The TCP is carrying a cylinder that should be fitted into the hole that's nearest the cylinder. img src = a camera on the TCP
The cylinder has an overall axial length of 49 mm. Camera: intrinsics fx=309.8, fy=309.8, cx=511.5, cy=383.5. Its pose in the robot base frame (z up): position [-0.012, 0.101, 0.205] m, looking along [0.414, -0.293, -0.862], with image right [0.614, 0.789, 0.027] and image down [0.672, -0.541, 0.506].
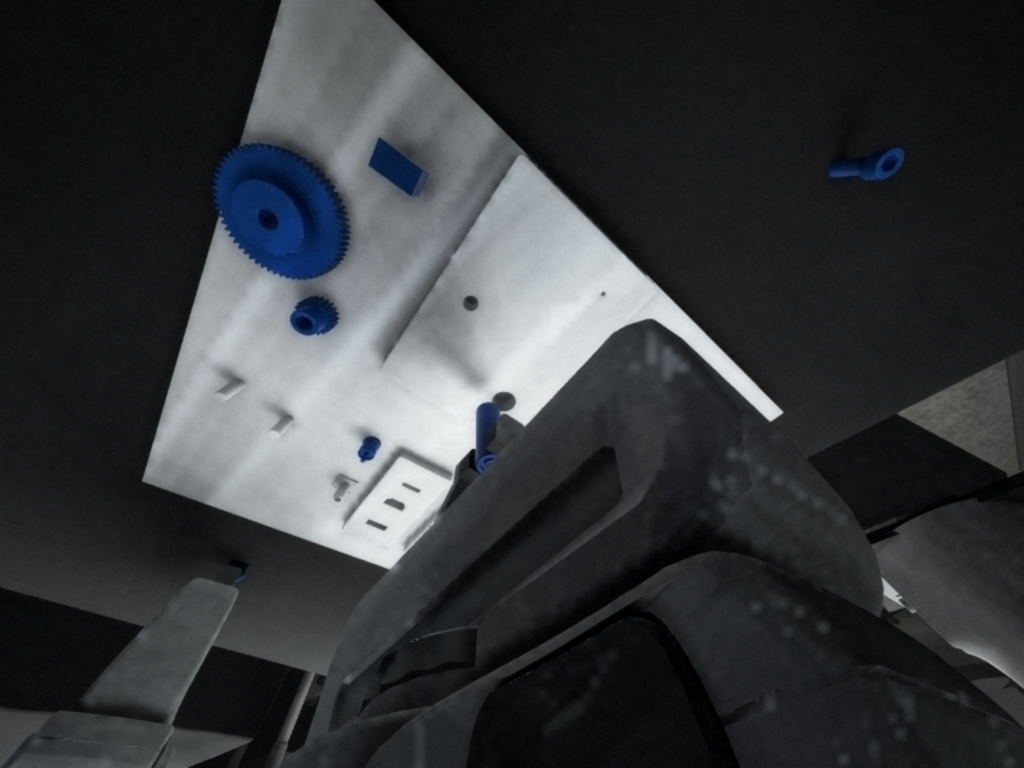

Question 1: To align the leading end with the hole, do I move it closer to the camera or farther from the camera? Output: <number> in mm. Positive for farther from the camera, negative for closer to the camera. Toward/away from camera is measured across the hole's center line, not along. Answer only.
1.7
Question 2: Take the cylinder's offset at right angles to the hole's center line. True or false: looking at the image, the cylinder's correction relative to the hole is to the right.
True
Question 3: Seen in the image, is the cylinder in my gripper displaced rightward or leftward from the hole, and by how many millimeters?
Leftward, 10.5 mm
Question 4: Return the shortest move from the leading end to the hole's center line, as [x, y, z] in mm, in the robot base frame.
[8.1, 6.8, 0.0]
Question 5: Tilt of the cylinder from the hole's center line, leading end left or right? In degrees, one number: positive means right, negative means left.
-3.7
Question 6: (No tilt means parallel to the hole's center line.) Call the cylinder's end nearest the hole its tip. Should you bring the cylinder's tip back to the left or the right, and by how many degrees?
The right, 3.7°
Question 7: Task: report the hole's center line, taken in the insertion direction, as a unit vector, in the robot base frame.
[0.00, 0.00, -1.00]
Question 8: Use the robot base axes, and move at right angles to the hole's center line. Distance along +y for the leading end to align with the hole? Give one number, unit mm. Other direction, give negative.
6.8
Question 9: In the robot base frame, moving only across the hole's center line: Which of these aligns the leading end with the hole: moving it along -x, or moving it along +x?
+x
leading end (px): (488, 411)
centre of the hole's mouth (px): (503, 401)
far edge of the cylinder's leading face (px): (488, 421)
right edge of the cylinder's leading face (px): (500, 411)
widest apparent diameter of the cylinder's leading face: 24 px
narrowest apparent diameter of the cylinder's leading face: 20 px
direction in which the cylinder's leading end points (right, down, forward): [-0.09, -0.49, 0.86]
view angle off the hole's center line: 33.7°
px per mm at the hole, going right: 1.4
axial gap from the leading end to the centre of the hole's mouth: 15.2 mm
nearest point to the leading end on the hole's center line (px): (503, 414)
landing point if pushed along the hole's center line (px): (489, 399)
